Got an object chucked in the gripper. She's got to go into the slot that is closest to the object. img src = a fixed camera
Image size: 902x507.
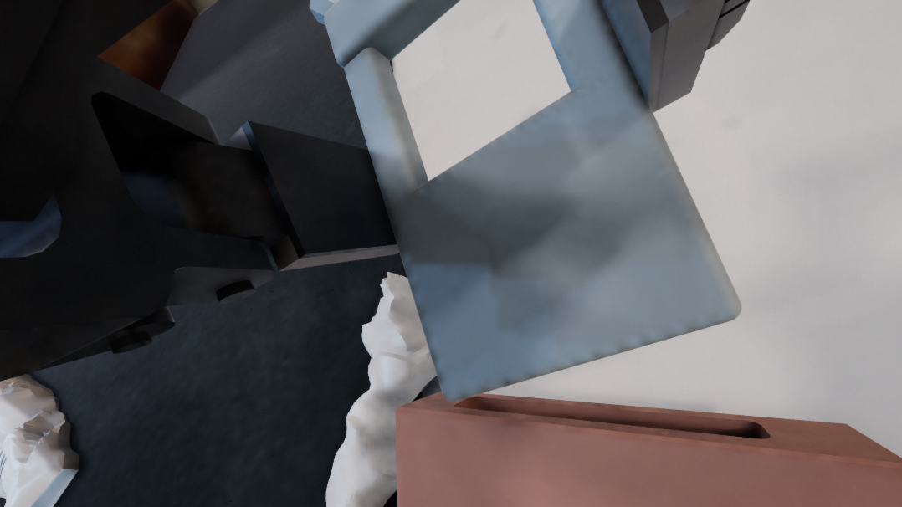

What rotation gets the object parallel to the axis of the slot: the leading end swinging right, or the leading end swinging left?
left
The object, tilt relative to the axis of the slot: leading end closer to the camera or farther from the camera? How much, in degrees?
closer, 3.7°
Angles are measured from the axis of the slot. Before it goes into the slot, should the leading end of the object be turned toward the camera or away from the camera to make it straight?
away
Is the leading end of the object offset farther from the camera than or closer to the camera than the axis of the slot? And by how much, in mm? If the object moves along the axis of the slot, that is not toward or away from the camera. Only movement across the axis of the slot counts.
closer, 8.9 mm
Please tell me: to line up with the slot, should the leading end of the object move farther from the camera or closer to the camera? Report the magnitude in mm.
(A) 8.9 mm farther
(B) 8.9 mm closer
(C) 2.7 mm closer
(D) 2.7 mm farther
A
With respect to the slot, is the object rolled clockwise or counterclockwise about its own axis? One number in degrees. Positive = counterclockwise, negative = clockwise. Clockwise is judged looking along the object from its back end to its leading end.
-2.7
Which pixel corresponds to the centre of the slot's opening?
(588, 413)
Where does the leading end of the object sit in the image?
(573, 366)
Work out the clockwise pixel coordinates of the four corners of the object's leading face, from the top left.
(442, 405), (462, 397), (741, 315), (748, 316)
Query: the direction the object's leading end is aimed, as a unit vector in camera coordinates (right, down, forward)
[0.30, 0.94, -0.18]
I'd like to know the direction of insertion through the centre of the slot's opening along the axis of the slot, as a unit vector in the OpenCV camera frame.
[0.02, 1.00, -0.03]
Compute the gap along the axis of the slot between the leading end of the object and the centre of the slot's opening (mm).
9.9 mm
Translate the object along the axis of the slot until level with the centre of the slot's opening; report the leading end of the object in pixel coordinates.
(574, 425)
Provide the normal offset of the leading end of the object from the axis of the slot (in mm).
9.2 mm
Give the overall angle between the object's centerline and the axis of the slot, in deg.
18.9°
